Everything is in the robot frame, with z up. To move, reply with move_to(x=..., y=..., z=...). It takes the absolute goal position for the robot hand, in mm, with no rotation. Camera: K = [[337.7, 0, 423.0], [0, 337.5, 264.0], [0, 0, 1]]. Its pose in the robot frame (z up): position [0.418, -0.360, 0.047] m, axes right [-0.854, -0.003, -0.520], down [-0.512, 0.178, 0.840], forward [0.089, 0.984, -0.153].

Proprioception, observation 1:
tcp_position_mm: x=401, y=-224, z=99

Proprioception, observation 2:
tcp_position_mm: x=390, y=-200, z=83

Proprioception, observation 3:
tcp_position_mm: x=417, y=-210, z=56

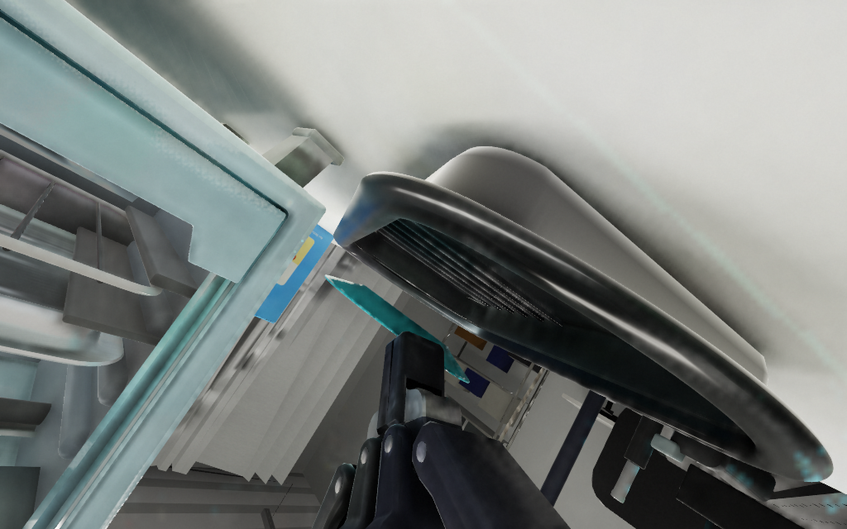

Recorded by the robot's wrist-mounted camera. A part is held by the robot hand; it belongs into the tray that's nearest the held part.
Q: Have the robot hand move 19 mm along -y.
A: move_to(x=417, y=-229, z=56)
